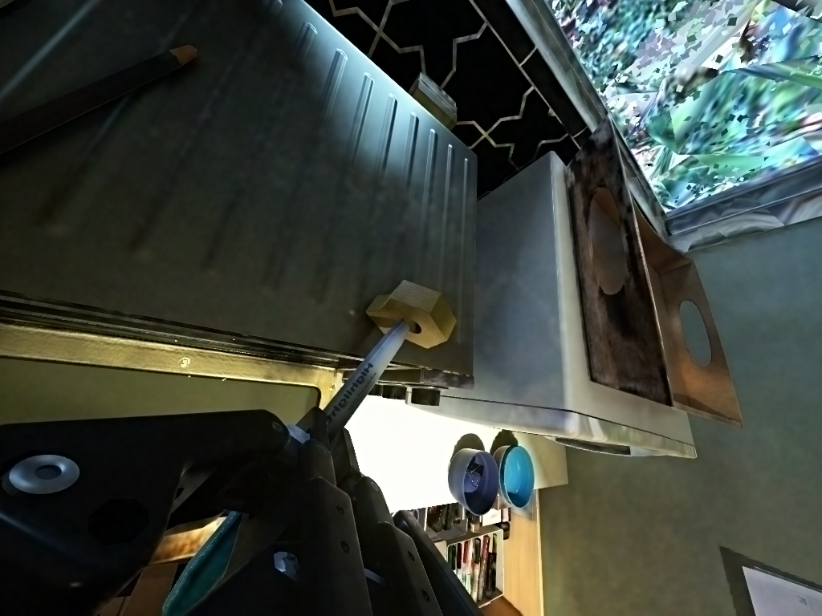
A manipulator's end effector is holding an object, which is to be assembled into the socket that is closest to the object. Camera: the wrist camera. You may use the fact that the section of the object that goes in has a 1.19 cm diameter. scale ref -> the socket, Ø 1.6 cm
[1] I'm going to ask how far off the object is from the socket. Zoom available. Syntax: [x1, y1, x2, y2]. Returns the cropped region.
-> [350, 300, 450, 400]
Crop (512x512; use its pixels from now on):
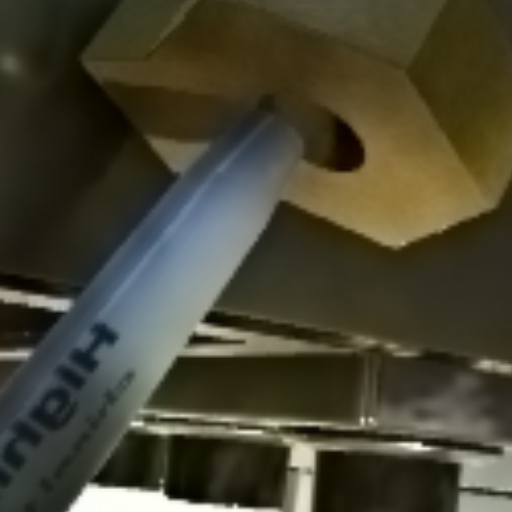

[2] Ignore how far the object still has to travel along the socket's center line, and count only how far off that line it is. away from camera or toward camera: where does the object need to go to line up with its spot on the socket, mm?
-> toward camera, 2.3 mm

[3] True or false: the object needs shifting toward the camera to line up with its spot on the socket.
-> True

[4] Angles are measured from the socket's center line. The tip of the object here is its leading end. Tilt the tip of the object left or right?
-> Left

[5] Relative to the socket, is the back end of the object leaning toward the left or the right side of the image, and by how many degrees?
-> Toward the left side, 5 degrees

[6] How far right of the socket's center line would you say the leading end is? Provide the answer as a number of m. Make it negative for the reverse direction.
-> -0.0039
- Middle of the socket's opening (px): (310, 133)
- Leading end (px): (275, 132)
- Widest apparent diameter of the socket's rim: 123 px
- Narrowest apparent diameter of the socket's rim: 57 px
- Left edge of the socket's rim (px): (257, 101)
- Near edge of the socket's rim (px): (326, 107)
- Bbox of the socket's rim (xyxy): [256, 92, 365, 172]
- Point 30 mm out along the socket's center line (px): (194, 327)
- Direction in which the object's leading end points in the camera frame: [0.53, -0.67, 0.52]
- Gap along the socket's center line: 0.0013 m
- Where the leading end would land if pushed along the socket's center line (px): (280, 124)
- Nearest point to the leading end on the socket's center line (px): (305, 140)
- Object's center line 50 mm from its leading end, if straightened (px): (64, 476)
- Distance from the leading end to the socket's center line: 0.0045 m
